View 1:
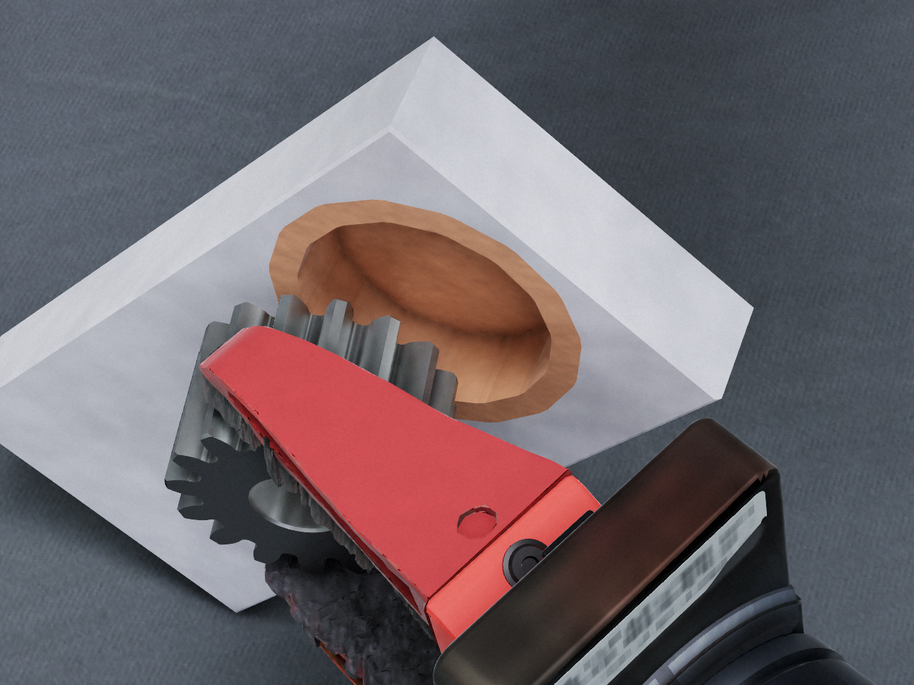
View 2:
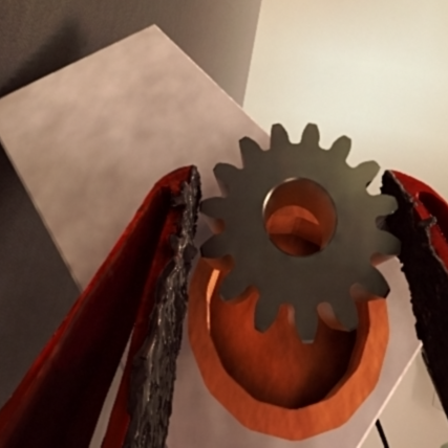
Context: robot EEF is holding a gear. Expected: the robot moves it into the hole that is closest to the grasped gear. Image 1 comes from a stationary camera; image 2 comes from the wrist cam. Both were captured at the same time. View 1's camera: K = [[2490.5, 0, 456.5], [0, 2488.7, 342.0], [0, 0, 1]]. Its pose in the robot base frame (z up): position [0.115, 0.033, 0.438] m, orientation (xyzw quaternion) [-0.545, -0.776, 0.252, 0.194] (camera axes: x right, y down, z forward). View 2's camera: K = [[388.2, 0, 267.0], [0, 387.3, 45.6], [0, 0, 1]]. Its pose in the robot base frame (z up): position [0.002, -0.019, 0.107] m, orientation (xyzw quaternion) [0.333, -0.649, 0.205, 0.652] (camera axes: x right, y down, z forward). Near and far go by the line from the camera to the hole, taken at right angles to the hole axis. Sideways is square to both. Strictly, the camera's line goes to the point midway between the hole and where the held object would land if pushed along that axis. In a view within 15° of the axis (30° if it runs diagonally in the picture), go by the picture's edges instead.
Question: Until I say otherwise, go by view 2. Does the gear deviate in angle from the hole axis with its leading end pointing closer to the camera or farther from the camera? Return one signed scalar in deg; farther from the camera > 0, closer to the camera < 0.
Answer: +10
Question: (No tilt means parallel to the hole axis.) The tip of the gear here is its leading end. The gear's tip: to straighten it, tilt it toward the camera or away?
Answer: Toward, by 10°.
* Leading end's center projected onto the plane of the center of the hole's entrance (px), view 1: (361, 304)
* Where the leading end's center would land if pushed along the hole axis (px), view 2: (286, 254)
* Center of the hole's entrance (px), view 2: (288, 298)
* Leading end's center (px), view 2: (293, 236)
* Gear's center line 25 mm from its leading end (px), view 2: (299, 215)
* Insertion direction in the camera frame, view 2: [-0.07, 0.70, 0.71]
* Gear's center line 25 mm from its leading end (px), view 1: (298, 504)
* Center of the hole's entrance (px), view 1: (423, 315)
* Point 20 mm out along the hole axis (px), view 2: (298, 277)
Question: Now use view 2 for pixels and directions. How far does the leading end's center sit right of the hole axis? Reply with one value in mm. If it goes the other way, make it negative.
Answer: -4.8
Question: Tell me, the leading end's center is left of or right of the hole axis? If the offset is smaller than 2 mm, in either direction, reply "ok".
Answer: Left
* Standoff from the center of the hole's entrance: 14.8 mm
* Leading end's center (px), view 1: (329, 372)
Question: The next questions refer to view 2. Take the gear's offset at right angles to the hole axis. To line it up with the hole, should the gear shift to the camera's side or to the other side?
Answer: the camera's side
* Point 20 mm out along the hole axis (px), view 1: (380, 409)
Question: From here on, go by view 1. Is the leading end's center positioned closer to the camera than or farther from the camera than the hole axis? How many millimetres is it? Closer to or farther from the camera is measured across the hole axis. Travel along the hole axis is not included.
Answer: Farther, 4.5 mm
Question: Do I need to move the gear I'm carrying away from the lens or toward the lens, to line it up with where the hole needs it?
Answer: I need to move it toward the lens.
